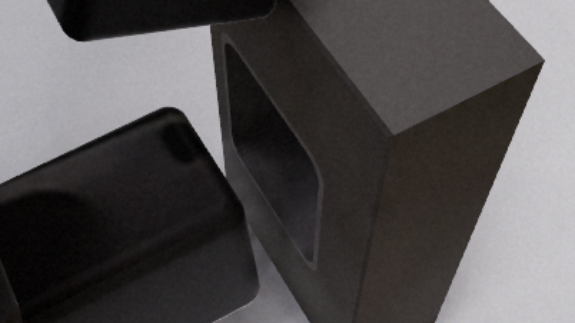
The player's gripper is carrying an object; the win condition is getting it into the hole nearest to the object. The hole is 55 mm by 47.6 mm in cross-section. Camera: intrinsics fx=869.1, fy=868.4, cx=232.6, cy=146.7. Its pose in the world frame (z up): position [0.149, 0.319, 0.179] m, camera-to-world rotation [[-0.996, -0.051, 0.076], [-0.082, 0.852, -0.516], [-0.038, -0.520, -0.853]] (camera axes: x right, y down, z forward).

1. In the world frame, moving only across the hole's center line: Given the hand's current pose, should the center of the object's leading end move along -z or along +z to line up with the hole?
+z
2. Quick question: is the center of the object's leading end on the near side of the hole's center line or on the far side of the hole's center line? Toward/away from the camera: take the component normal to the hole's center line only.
far side
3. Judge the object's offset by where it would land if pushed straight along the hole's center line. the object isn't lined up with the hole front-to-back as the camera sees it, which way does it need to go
forward, toward the camera
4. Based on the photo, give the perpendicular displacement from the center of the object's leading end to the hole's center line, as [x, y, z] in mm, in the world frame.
[-0.7, 1.1, 12.8]
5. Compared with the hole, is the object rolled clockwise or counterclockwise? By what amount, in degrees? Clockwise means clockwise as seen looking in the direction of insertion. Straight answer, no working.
counterclockwise, 5 degrees
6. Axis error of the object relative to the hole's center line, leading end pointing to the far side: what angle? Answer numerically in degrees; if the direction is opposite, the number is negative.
-2
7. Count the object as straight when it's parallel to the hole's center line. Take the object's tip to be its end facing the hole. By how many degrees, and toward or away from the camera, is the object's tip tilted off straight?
2 degrees, toward the camera.
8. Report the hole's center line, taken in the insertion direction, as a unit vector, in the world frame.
[-0.84, -0.54, 0.00]
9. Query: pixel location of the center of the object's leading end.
[222, 199]
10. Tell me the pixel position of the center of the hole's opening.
[270, 157]
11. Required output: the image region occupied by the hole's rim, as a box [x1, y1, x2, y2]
[223, 32, 319, 269]
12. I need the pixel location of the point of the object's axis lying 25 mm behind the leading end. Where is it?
[142, 240]
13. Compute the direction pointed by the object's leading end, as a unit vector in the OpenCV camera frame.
[0.88, -0.44, 0.19]
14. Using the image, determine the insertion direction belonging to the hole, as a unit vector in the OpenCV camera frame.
[0.88, -0.42, 0.22]
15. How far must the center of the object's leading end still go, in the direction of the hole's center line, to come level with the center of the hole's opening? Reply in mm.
14.7 mm
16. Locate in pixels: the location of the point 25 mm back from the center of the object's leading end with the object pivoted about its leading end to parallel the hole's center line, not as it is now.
[141, 238]
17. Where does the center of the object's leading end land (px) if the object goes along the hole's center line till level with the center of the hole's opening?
[267, 176]
